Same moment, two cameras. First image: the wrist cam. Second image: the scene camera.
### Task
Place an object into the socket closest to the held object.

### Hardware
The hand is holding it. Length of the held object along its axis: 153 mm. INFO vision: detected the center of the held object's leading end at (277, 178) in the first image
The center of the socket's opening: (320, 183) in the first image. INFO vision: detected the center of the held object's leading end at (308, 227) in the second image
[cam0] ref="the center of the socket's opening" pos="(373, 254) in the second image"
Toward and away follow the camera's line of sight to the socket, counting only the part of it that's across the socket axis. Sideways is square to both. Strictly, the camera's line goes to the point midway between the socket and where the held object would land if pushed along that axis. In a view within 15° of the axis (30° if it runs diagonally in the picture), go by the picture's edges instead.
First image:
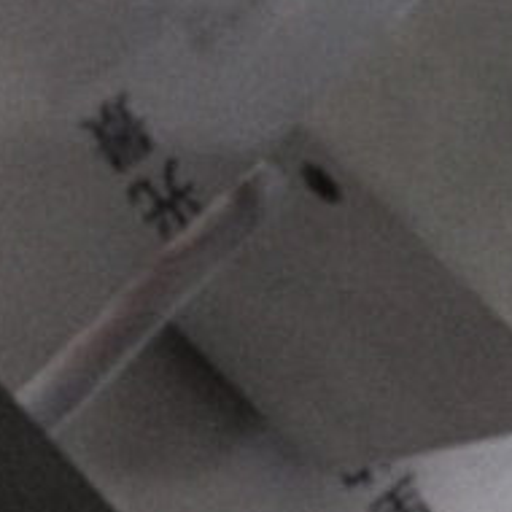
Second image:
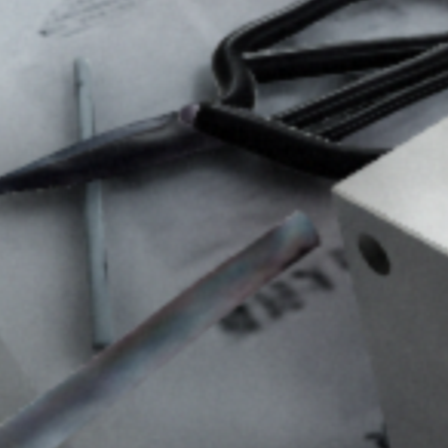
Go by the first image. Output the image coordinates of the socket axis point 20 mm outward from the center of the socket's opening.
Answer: (192, 308)
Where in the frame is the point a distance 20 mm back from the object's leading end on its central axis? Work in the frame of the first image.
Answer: (139, 314)
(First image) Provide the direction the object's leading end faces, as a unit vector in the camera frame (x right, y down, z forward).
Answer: [0.72, -0.67, 0.16]
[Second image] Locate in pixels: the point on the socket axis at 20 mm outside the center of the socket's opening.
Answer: (237, 345)
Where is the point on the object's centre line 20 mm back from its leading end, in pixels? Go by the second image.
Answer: (168, 333)
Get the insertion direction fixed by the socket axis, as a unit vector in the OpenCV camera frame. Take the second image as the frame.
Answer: [0.75, -0.52, 0.41]
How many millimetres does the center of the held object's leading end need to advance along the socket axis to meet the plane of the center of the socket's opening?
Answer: 6 mm
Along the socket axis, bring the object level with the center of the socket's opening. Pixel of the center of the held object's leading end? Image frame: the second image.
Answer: (346, 204)
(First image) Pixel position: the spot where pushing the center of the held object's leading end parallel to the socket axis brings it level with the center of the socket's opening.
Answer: (314, 142)
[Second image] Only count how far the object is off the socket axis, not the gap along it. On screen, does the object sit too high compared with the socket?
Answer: Yes
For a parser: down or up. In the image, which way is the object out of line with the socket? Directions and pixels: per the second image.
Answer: up
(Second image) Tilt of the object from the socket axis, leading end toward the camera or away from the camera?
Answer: Toward
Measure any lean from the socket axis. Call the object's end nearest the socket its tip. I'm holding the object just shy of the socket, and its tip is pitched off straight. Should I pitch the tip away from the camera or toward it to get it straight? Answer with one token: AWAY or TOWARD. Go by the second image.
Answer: AWAY
